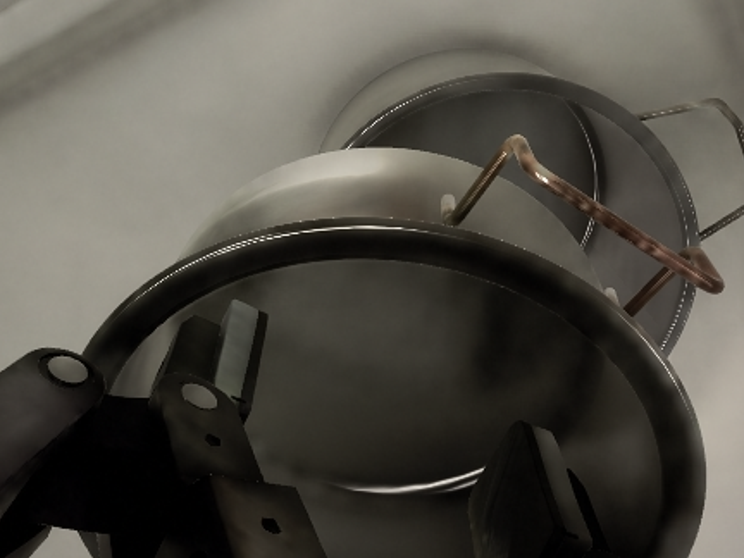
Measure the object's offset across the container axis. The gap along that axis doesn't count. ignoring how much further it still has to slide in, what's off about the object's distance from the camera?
it's too close
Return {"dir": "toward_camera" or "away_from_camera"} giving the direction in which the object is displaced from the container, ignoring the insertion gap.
{"dir": "toward_camera"}
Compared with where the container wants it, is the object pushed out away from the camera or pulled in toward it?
Pulled in
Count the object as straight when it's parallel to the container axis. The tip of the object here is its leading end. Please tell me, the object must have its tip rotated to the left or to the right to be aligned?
To the left.
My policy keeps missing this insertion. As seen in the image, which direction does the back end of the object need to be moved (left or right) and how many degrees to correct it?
Right, 9 degrees
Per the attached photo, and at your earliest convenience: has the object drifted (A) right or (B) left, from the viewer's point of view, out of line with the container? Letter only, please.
B
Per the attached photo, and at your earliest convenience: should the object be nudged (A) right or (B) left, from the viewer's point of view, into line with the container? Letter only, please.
A
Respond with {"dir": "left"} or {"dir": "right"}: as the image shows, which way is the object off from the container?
{"dir": "left"}
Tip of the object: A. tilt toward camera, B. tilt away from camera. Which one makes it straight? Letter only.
B
